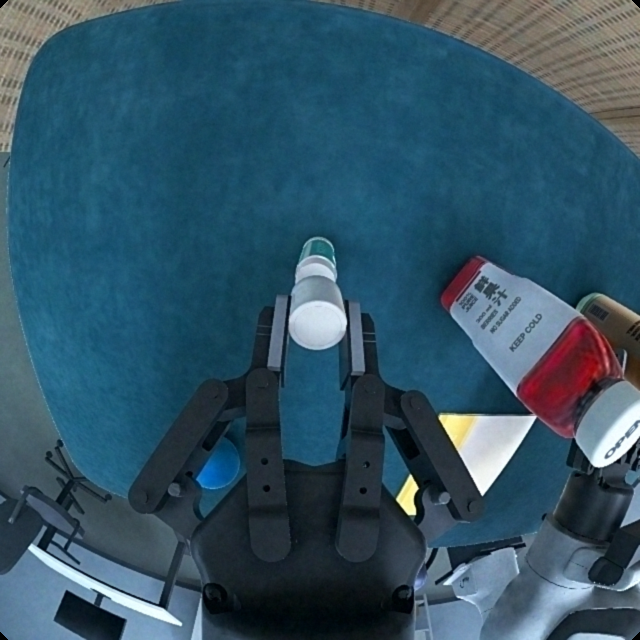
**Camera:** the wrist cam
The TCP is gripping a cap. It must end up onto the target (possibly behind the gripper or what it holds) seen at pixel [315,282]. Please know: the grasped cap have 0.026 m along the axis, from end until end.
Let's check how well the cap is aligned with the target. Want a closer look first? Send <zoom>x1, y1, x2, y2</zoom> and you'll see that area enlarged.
<zoom>260, 250, 360, 350</zoom>
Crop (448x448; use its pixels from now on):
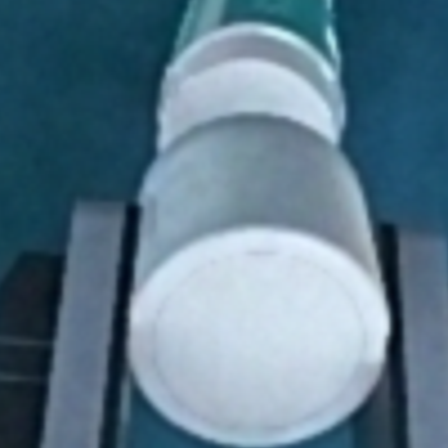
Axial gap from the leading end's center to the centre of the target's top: 17.7 mm
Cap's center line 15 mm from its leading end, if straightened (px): (245, 267)
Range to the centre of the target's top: 16.8 cm

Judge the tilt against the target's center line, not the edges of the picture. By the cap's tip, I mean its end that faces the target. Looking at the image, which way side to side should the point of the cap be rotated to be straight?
Right

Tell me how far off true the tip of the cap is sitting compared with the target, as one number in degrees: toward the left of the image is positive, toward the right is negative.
4°

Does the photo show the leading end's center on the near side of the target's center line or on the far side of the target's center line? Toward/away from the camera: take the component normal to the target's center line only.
Far side

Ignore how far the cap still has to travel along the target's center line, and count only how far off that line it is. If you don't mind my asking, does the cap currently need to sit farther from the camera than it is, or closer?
closer
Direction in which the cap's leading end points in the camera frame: [-0.04, -0.53, 0.84]

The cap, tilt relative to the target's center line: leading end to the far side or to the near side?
Near side
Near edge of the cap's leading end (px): (262, 111)
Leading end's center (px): (250, 215)
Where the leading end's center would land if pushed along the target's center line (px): (255, 166)
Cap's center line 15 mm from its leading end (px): (254, 285)

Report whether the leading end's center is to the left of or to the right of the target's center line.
Right
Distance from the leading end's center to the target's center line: 2.6 mm
